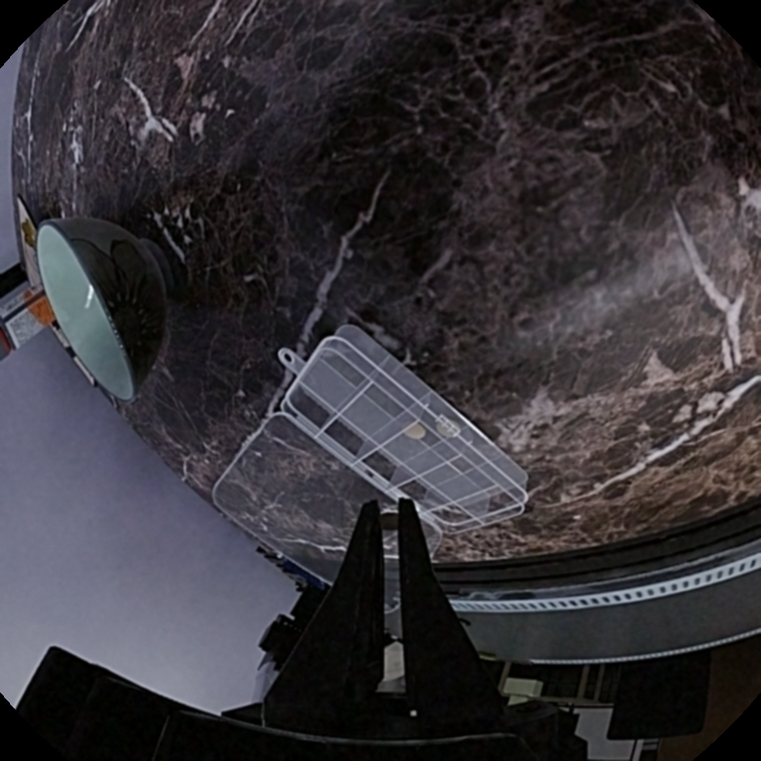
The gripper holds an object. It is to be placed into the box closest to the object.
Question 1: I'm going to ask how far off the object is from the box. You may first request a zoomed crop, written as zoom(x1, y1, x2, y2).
zoom(360, 400, 520, 560)
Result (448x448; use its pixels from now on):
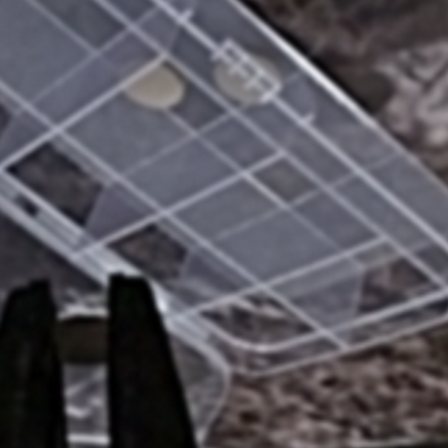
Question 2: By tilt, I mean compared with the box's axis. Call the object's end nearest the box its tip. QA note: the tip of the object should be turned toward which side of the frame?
Right
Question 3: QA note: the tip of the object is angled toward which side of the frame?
Left
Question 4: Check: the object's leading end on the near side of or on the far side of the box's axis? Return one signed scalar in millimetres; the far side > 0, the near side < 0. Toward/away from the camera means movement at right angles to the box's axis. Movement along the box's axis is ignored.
0.4
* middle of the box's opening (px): (165, 141)
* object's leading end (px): (86, 322)
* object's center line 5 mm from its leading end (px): (86, 354)
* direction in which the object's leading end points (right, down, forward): [0.00, -0.68, 0.73]
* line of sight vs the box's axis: 52°
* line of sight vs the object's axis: 66°
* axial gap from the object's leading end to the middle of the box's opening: 35.1 mm
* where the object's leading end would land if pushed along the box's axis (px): (163, 142)
